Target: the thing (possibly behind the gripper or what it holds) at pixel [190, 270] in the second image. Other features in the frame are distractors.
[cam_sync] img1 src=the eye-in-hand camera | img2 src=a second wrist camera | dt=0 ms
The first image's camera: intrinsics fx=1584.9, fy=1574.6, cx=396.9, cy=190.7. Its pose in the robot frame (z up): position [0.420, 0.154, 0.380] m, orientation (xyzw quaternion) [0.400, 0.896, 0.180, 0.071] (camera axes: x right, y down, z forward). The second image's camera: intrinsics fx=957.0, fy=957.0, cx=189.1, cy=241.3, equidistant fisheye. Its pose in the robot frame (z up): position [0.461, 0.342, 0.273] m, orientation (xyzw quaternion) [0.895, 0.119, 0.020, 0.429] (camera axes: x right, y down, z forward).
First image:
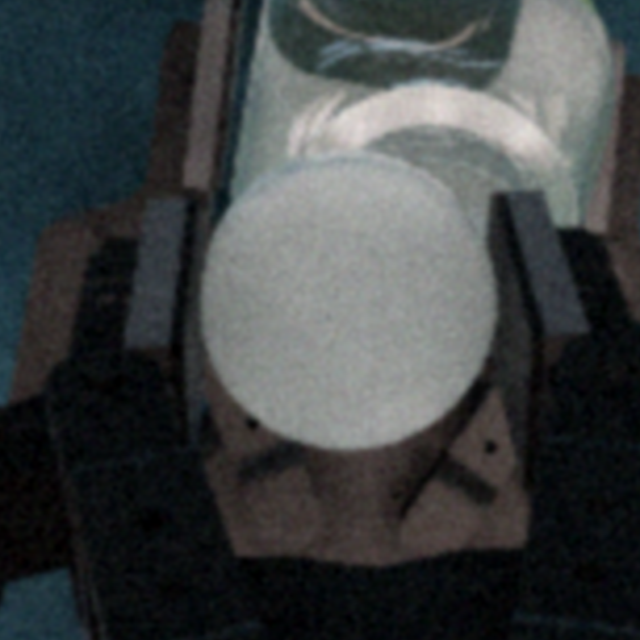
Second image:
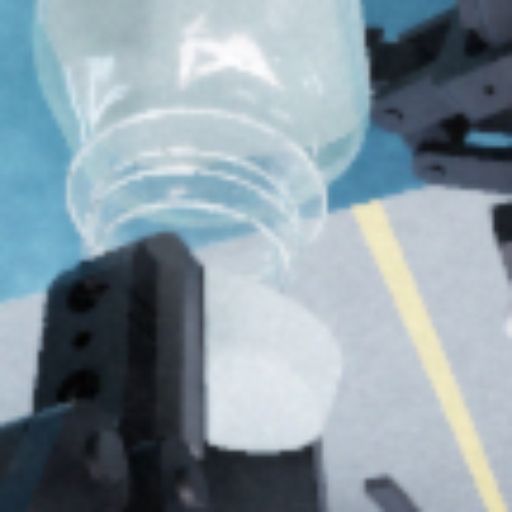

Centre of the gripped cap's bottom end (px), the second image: [227, 336]
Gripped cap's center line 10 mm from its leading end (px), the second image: [208, 389]
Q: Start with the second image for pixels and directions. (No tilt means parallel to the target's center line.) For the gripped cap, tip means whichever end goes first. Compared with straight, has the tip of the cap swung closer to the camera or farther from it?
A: closer
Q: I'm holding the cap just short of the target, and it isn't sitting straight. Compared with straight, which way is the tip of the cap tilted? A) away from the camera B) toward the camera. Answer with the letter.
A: B
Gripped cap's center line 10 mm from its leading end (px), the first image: [349, 305]
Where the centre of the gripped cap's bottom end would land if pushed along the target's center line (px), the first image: [346, 273]
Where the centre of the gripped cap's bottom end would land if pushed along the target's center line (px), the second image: [229, 308]
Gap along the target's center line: 6 mm
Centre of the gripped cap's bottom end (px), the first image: [346, 290]
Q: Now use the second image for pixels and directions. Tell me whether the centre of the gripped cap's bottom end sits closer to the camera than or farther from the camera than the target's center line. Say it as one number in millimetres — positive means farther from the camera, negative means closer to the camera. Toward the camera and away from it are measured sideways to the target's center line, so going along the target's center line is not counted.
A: 10
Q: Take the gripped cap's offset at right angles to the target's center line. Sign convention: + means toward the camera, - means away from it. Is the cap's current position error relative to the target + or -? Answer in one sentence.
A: The error is -.
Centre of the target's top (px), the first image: [432, 266]
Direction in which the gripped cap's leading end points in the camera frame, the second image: [0.32, -0.78, 0.54]
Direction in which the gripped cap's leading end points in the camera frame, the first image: [-0.07, -0.12, 0.99]
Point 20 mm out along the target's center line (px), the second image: [181, 378]
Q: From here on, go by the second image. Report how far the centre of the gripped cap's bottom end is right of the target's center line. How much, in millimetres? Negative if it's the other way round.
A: 7
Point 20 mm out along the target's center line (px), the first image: [438, 332]
